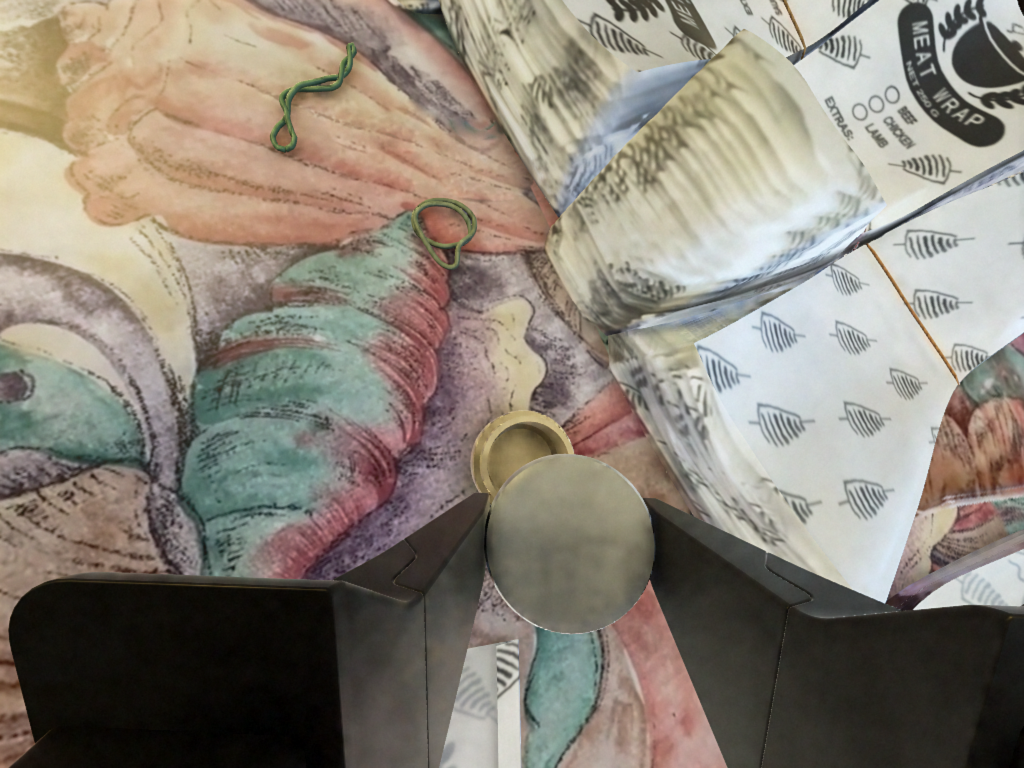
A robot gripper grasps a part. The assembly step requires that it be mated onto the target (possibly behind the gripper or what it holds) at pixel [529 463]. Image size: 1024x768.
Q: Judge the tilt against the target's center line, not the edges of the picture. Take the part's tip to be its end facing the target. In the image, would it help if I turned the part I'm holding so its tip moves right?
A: No
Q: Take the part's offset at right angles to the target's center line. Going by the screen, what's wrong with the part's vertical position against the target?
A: It's low
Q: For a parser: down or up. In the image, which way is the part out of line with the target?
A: down
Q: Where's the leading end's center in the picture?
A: (565, 534)
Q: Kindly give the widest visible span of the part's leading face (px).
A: 168 px
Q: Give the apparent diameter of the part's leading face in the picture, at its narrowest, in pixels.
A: 159 px
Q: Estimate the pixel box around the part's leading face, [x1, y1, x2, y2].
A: [486, 453, 646, 621]
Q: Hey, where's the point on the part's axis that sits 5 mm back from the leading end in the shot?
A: (568, 539)
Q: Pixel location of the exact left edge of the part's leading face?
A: (486, 534)
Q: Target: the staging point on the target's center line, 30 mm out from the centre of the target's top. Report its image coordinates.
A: (552, 467)
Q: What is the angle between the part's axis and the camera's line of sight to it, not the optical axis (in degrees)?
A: 12.7°
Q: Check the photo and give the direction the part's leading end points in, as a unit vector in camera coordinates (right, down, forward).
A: [0.02, 0.17, 0.99]
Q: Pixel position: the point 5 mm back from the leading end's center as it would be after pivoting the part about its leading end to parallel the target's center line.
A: (572, 539)
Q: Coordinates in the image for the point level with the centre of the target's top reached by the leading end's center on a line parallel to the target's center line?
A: (530, 510)
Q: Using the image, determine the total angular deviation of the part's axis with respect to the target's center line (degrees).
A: 11.3°
